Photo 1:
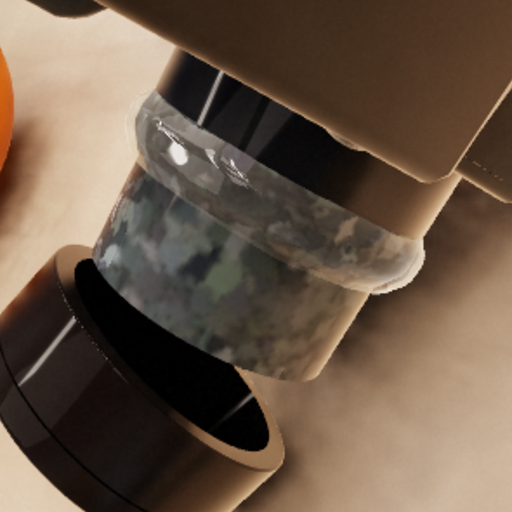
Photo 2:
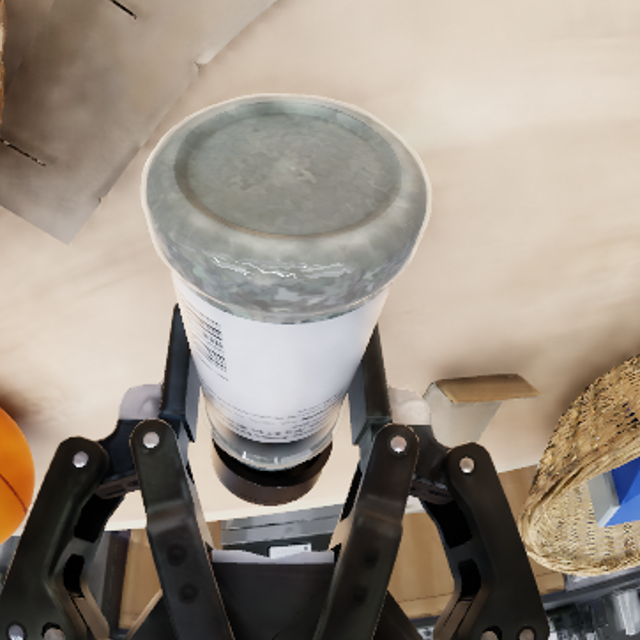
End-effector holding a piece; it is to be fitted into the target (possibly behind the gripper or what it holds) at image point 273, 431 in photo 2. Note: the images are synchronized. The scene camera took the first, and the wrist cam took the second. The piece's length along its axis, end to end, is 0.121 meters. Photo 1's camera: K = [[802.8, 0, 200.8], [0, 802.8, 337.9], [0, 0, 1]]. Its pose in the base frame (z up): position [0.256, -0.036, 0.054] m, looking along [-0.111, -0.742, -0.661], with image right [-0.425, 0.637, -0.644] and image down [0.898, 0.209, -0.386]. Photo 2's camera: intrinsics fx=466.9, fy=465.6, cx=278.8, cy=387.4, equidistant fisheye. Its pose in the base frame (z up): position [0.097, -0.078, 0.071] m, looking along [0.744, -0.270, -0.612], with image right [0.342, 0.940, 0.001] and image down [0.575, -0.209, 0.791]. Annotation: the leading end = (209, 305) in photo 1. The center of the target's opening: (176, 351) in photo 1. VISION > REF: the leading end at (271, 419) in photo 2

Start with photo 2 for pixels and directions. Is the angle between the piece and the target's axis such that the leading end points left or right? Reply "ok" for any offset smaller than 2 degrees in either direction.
right

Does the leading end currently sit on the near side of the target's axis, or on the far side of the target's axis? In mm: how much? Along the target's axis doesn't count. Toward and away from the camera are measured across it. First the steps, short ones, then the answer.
Photo 2: leading end at (271, 419), target at (273, 431)
Photo 1: leading end at (209, 305), target at (176, 351)
Let g be the gap along the axis, d the offset away from photo 2's camera, and s the offset to the right in photo 2
s ≈ -1.9 mm
In photo 2 it looks 4.5 mm out along the axis: 0.55 g + 0.83 d + 0.01 s = 4.5
In photo 1 it looks 9.0 mm out along the axis: 0.96 g + 0.15 d - 0.25 s = 9.0
Solving: g = 9.0 mm, d = -0.5 mm
Answer: 0.5 mm to the near side

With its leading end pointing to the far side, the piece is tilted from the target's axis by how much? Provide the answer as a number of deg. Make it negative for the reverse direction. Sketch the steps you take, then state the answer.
Leading end at (271, 419)
50 mm back along its center line: (275, 358)
If it were straight, that would be at (294, 328)
The difference has a component of 30.7 px to the near side
At about 2.41 px/mm, that's 30.7 / 2.41 = 12.7 mm
Its rear end leans asin(12.7 / 50) = 15° that way, so its leading end points to the far side
Answer: +15

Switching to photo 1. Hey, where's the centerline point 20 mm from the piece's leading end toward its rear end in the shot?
(270, 196)

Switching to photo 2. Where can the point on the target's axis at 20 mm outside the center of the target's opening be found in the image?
(281, 402)

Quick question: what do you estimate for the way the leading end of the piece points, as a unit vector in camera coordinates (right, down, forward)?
[-0.04, 0.41, 0.91]

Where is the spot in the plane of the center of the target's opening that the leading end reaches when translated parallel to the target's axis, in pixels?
(268, 431)

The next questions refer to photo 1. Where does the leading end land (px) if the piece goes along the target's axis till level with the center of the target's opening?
(171, 343)

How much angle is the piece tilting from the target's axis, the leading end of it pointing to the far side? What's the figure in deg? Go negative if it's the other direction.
+5

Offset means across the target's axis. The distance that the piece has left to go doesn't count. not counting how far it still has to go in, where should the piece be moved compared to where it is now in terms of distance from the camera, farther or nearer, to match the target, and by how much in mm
nearer, 1.4 mm

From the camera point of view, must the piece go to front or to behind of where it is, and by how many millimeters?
To front, 1.4 mm
